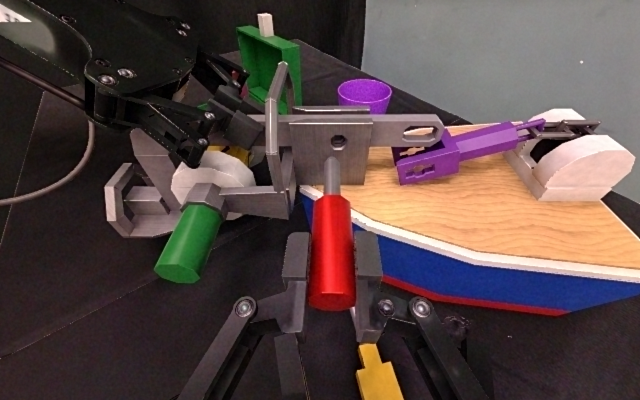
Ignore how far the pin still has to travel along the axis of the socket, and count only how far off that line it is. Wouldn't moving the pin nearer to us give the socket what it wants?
No

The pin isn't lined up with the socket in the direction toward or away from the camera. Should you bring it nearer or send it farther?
Farther

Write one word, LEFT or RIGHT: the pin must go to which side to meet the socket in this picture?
RIGHT

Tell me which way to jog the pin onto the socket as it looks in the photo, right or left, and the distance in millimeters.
Right, 4 millimeters

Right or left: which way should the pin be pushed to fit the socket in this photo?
It should be pushed to the right.
